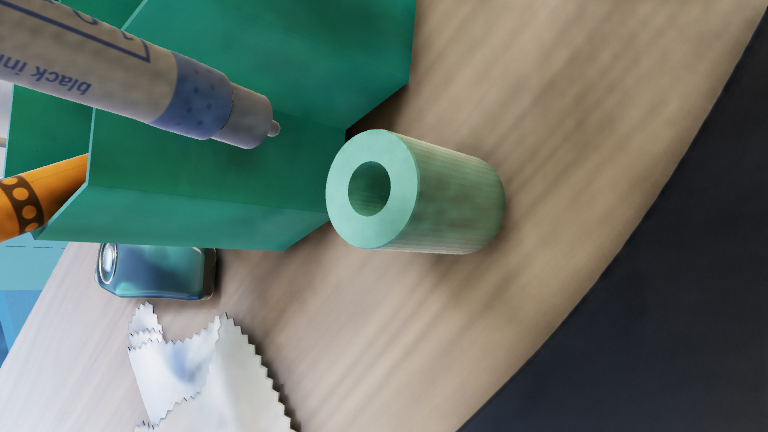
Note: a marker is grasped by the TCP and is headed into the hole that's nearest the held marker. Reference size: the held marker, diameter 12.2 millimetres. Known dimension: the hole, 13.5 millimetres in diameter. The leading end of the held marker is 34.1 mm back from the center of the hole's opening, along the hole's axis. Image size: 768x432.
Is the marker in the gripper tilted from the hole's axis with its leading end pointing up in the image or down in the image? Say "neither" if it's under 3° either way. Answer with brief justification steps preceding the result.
Leading end at x=277, y=130
30 mm back along its center line: x=136, y=79
If it were straight, that would be at x=129, y=93
The difference has a component of 15.4 px up in the image
At about 6.61 px/mm, that's 15.4 / 6.61 = 2.3 mm
Its tail end leans asin(2.3 / 30) = 4° that way, so its leading end points down in the image
Answer: Down
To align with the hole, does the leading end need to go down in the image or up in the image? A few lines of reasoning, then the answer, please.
Leading end at x=277, y=130, hole at x=368, y=188
Gap along the axis ≈ 34.1 mm
Pushed straight in, it lands at x=387, y=157
Its miss has a component of 34.3 px up in the image
Scale that way ≈ 4.21 px/mm
Offset = 34.3 / 4.21 = 8.1 mm
Answer: Down
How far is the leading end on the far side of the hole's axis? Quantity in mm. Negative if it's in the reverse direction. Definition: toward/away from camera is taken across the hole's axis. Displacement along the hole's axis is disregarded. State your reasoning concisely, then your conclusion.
Leading end at x=277, y=130, hole at x=368, y=188
Gap along the axis ≈ 34.1 mm
Pushed straight in, it lands at x=387, y=157
Its miss has a component of 11.9 px towards the camera
Scale that way ≈ 3.23 px/mm
Offset = 11.9 / 3.23 = 3.7 mm
Answer: -3.7
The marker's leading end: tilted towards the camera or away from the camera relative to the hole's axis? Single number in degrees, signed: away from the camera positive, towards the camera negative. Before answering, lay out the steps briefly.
Leading end at x=277, y=130
30 mm back along its center line: x=136, y=79
If it were straight, that would be at x=129, y=93
The difference has a component of 3.5 px towards the camera
At about 3.31 px/mm, that's 3.5 / 3.31 = 1.1 mm
Its tail end leans asin(1.1 / 30) = 2° that way, so its leading end points away from the camera
Answer: 2
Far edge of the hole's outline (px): x=348, y=184
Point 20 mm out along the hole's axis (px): x=309, y=178
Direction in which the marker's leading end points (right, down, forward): [0.57, 0.15, 0.81]
